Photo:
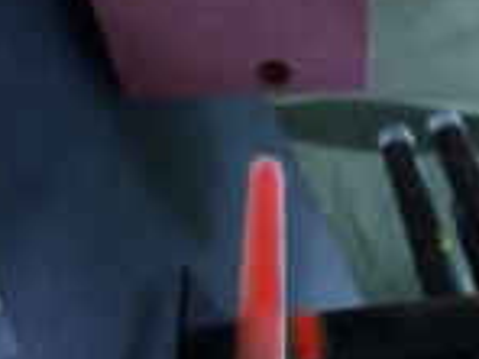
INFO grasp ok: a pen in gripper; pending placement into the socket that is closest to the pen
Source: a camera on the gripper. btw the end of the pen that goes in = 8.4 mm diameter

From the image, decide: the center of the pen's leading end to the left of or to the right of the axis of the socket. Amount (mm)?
0.3 mm left
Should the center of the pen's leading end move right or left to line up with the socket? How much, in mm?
0.3 mm right
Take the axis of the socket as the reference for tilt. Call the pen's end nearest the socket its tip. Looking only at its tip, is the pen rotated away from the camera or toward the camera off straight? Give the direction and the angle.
Away from the camera, 14.4°
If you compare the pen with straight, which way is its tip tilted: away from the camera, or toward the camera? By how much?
Away from the camera, 14.4 degrees
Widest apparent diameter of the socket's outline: 36 px
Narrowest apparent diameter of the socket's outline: 24 px
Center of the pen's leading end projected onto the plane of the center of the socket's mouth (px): [273, 68]
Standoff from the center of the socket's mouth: 32.5 mm
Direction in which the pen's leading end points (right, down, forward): [0.01, -0.76, 0.65]
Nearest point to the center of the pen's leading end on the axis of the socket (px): [266, 169]
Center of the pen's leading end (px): [265, 164]
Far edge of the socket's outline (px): [272, 85]
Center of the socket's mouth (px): [273, 73]
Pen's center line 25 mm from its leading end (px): [263, 236]
